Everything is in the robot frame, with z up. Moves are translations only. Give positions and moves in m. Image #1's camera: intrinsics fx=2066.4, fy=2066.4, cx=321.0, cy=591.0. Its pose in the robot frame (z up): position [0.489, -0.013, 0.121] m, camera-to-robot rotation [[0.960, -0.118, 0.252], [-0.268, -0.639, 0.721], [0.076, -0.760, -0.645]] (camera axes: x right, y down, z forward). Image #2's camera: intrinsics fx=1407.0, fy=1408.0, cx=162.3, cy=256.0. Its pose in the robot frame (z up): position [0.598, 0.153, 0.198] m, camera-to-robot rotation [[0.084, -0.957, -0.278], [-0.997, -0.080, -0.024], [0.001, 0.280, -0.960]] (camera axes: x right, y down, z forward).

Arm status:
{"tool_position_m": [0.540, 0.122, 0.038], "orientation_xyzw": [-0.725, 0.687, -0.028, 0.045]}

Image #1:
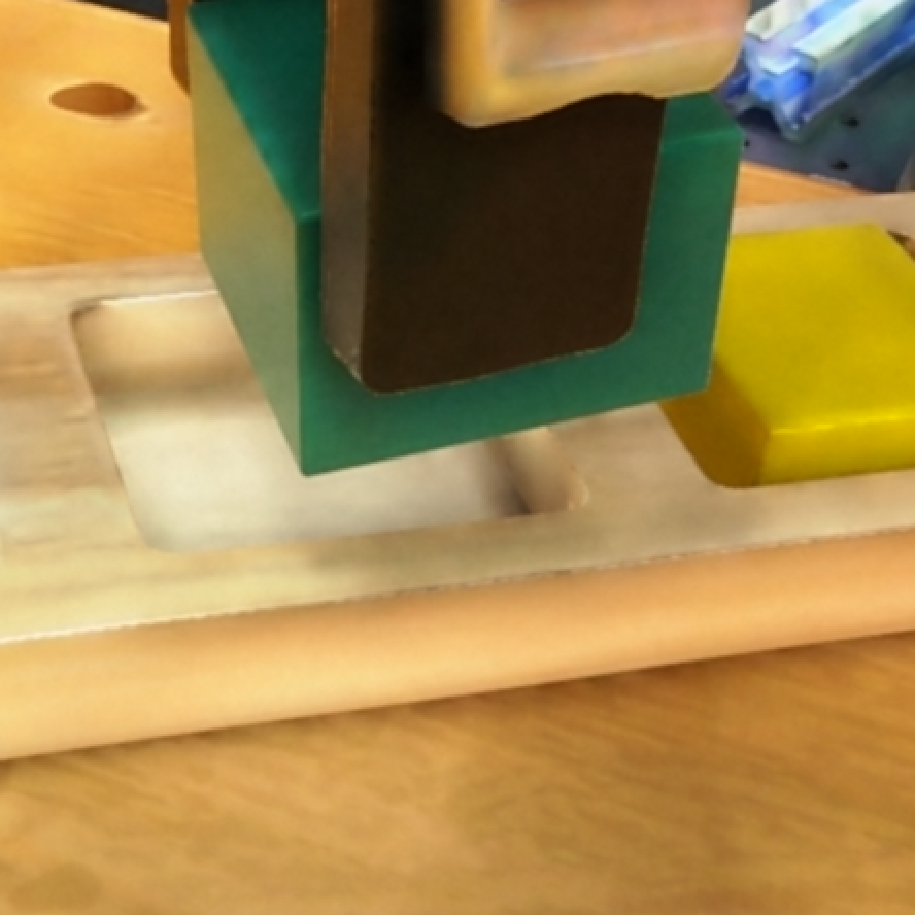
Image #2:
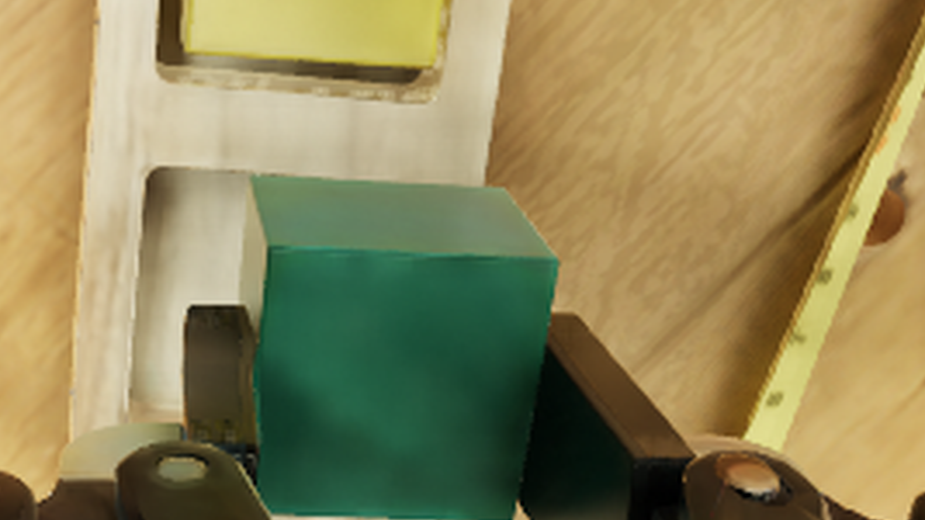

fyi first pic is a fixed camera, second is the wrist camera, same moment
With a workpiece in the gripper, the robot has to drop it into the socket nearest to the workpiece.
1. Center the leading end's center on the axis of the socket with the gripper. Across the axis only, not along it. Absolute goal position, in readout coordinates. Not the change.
[0.533, 0.132, 0.038]

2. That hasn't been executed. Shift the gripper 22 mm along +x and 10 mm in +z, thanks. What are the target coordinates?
[0.562, 0.122, 0.048]

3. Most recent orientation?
[-0.725, 0.687, -0.028, 0.045]
